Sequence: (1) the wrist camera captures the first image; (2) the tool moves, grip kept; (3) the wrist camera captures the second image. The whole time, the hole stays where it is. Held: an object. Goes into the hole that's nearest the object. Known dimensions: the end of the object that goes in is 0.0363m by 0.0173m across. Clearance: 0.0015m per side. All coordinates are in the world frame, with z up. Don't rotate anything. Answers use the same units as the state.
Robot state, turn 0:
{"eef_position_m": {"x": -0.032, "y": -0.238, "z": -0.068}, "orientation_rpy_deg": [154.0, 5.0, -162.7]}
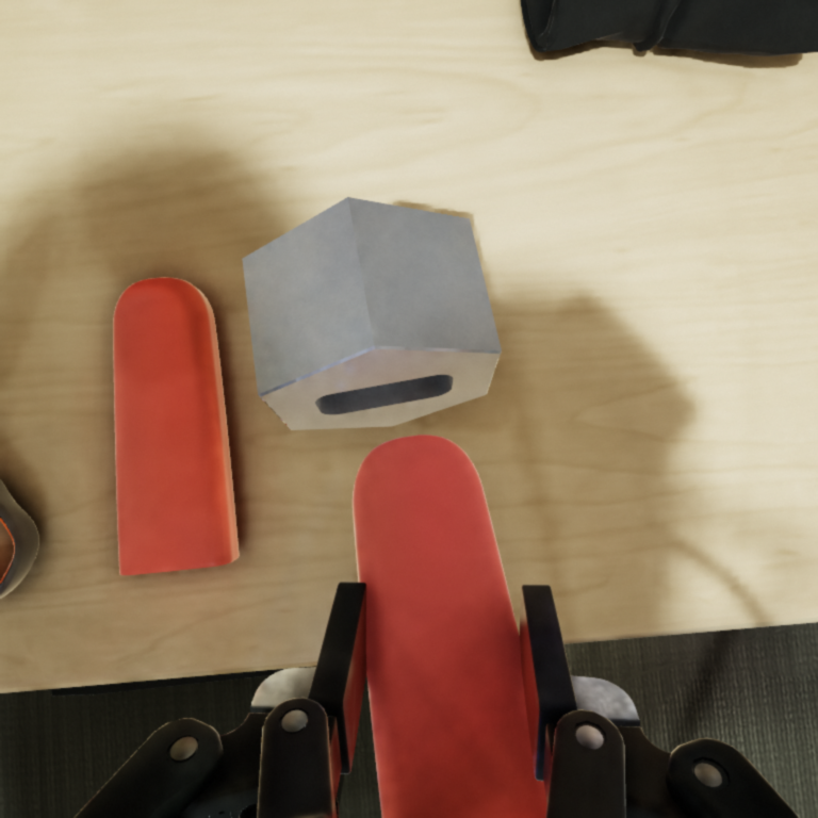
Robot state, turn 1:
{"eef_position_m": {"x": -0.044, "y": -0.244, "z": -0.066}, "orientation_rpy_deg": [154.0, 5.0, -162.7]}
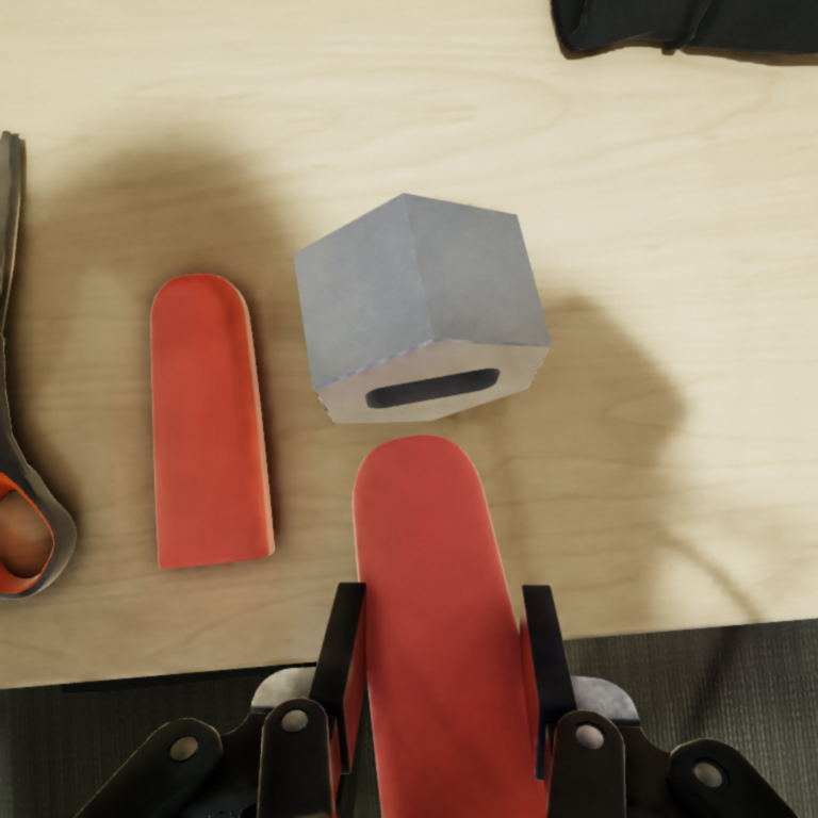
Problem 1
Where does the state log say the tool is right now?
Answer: {"x": -0.044, "y": -0.244, "z": -0.066}
